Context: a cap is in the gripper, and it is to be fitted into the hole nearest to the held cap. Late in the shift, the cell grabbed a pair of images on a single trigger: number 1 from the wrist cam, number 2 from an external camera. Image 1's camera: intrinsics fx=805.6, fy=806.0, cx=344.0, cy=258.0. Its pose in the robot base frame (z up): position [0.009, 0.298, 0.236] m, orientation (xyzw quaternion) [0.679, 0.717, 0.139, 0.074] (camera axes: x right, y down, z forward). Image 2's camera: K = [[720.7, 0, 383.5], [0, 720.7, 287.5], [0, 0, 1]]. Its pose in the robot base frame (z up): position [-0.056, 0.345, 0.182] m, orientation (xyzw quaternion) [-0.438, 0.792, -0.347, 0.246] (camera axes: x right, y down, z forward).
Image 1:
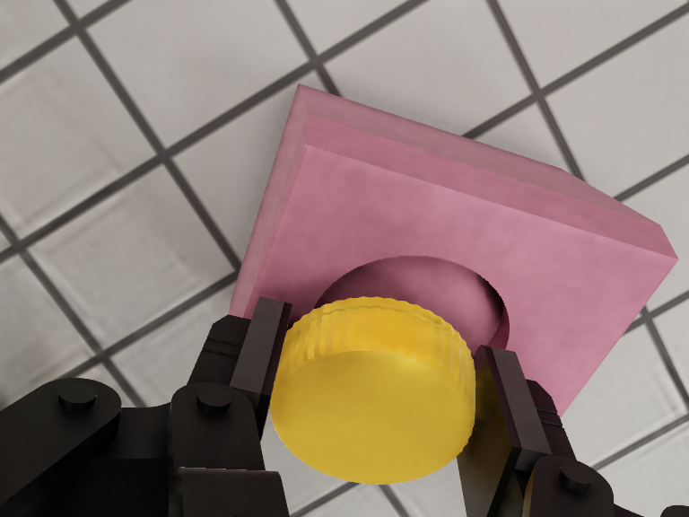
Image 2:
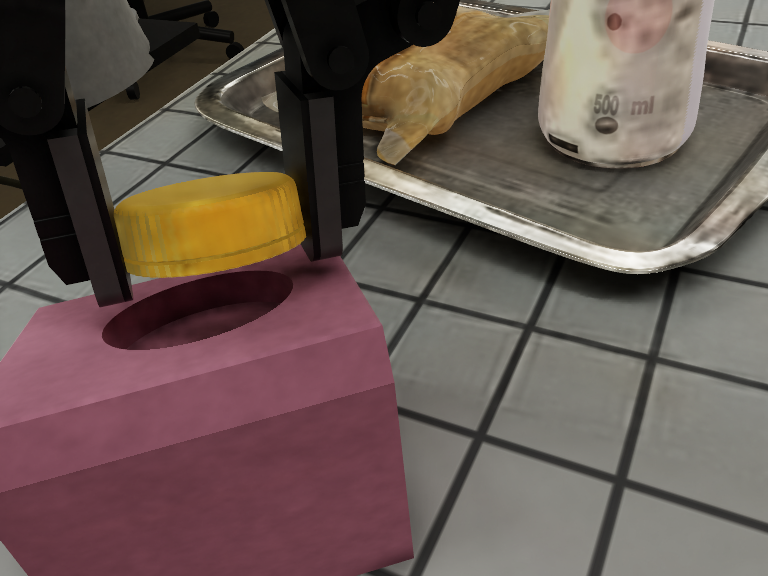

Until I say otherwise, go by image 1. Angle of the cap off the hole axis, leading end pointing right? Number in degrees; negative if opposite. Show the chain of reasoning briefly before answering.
Leading end at (374, 371)
10 mm back along its center line: (371, 409)
If it were straight, that would be at (375, 409)
The difference has a component of 3.8 px left
At about 5.25 px/mm, that's 3.8 / 5.25 = 0.7 mm
Its tail end leans asin(0.7 / 10) = 4° that way, so its leading end points right
Answer: 4
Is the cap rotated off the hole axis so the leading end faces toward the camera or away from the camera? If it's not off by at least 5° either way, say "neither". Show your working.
If it were straight, the cap would be seen about 45° from end-on
It's seen about 45° from end-on
Its tail end leans 45 - 45 = 0°
Answer: neither
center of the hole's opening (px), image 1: (408, 335)
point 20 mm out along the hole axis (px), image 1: (413, 406)
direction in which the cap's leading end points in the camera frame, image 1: [0.08, -0.61, 0.79]
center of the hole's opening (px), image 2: (199, 305)
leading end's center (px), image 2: (217, 249)
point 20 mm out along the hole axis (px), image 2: (173, 220)
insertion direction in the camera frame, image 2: [0.19, 0.92, 0.34]
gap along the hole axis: 10.9 mm
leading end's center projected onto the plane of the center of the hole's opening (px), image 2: (230, 295)
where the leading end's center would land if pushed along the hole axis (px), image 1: (373, 334)
